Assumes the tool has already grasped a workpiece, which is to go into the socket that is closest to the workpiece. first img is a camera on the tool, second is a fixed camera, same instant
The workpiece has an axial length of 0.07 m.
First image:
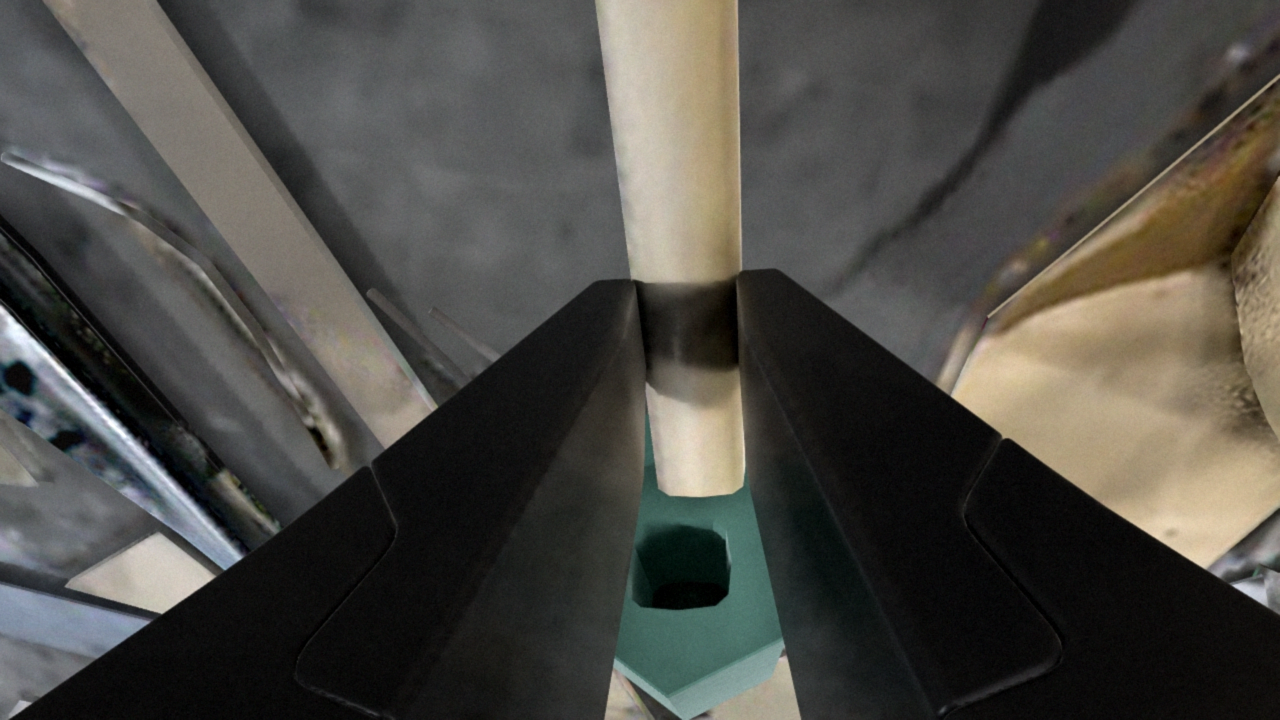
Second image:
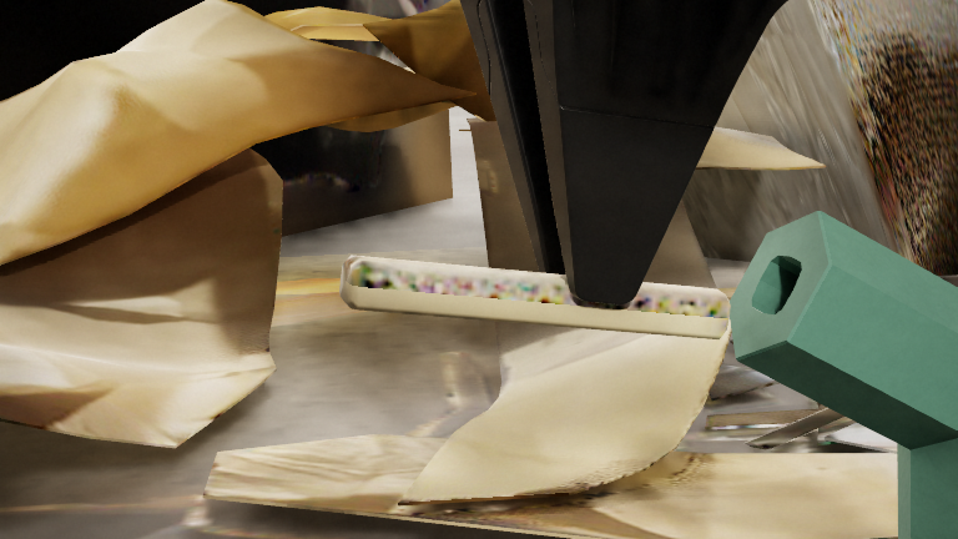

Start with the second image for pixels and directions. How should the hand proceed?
Tilt the workpiece's back end 20.3° up in the image, pivoting on its leading end. Shift the workpiece 9.5 mm up in the image and 2.6 mm toward the camera. Then guide it straight in.
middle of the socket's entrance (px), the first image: [677, 562]
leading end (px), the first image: [700, 474]
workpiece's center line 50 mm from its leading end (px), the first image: [671, 76]
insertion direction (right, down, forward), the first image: [0.10, 0.46, 0.88]
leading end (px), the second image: [720, 314]
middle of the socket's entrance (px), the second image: [776, 284]
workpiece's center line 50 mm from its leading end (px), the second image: [460, 291]
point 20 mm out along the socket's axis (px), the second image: [687, 237]
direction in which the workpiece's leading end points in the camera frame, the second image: [0.94, 0.09, 0.32]
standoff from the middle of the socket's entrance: 5.8 mm
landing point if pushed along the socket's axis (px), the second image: [745, 327]
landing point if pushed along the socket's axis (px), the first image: [702, 489]
